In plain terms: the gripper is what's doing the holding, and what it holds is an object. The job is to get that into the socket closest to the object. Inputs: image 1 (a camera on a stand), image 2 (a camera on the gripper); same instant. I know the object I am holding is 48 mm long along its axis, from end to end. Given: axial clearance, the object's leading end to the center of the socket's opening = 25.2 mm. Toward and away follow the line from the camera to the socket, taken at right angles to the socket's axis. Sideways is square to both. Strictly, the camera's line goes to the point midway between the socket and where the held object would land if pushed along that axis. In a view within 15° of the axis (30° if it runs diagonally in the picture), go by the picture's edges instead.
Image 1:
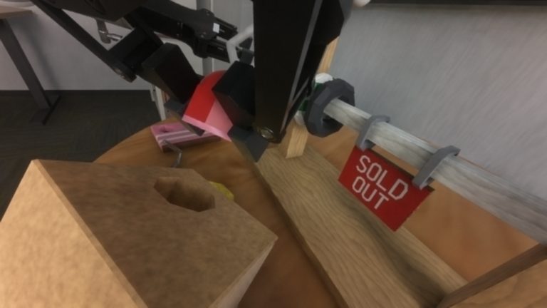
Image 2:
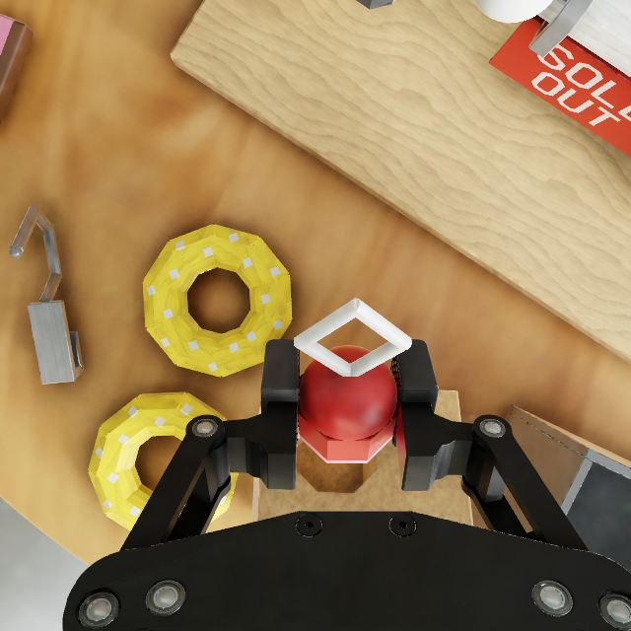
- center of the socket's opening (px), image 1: (187, 192)
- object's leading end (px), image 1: (212, 133)
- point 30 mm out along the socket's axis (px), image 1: (225, 125)
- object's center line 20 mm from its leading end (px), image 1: (234, 85)
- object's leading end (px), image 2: (345, 420)
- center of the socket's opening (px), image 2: (334, 450)
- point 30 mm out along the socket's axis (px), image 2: (354, 403)
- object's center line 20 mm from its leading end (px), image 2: (349, 379)
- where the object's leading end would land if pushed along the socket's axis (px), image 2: (329, 458)
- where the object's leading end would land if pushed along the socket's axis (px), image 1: (180, 190)
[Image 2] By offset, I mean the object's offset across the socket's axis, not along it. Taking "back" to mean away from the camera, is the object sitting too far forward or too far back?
too far forward
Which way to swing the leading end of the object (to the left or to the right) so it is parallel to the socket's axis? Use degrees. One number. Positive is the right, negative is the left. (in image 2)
-7.5
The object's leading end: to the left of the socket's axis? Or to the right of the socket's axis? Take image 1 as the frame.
left
